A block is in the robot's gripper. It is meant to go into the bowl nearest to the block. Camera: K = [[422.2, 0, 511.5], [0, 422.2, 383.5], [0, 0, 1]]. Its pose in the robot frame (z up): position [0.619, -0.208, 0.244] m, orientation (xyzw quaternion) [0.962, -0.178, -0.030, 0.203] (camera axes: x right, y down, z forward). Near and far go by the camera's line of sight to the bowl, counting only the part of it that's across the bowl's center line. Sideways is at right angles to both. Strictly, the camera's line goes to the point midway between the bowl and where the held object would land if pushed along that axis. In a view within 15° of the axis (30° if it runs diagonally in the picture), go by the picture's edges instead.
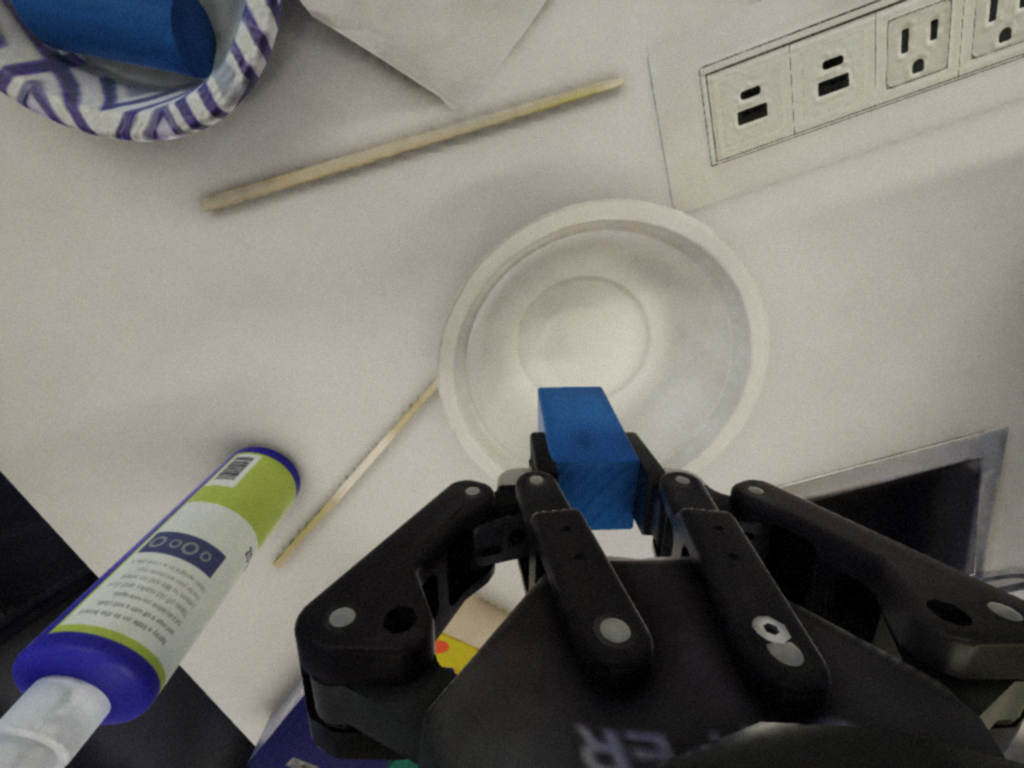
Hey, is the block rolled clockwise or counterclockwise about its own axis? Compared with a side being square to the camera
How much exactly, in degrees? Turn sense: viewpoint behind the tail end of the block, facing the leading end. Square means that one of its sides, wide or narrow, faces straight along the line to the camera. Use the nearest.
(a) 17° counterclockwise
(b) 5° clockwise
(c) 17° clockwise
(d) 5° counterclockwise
c

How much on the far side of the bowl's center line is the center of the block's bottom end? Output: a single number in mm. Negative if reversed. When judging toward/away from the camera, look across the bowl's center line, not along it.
9

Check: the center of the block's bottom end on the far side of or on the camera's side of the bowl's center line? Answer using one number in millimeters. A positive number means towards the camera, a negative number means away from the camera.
-9

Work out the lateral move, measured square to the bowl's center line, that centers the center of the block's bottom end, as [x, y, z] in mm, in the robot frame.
[20.7, 9.6, 0.0]

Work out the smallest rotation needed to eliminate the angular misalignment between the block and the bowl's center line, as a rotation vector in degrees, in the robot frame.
[0, 0, 0]

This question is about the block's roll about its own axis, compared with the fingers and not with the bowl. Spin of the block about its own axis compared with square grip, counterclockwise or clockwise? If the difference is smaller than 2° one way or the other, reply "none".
none

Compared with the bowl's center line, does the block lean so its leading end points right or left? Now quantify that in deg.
0°

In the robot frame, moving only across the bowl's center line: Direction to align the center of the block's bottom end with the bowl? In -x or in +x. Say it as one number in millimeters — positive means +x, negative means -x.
21

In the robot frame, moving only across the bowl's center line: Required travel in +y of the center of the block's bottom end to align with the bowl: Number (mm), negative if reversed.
10
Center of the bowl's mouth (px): (602, 377)
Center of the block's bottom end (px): (568, 414)
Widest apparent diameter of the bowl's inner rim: 302 px
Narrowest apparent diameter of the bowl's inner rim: 270 px
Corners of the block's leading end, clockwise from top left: (537, 387), (602, 385), (598, 441), (537, 442)
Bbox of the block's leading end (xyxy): [537, 385, 602, 442]
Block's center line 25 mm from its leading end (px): (577, 442)
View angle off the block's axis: 29°
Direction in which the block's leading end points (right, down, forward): [-0.02, -0.40, 0.92]
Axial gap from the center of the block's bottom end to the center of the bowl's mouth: 7 mm
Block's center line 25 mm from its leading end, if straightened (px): (577, 442)
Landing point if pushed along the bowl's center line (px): (566, 408)
